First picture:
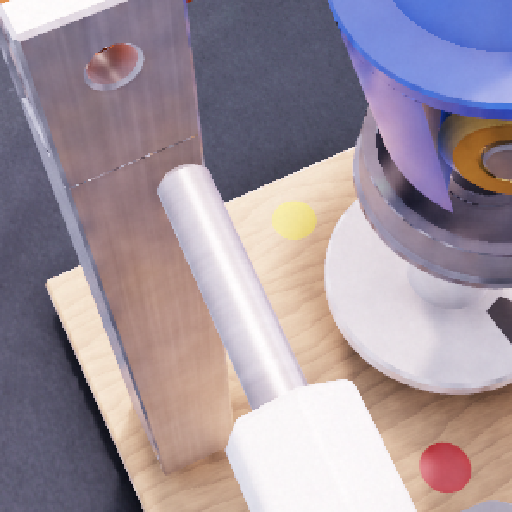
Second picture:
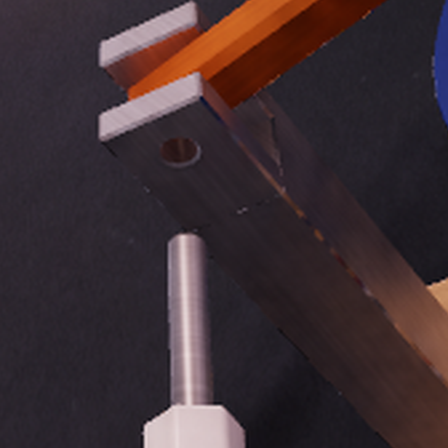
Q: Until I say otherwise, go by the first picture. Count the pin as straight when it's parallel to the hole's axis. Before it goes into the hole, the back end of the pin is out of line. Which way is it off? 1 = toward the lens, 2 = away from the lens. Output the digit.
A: 2
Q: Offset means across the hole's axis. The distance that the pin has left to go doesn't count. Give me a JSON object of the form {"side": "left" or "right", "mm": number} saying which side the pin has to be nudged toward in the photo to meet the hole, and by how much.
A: {"side": "left", "mm": 0.7}
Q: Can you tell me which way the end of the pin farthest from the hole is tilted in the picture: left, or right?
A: Left
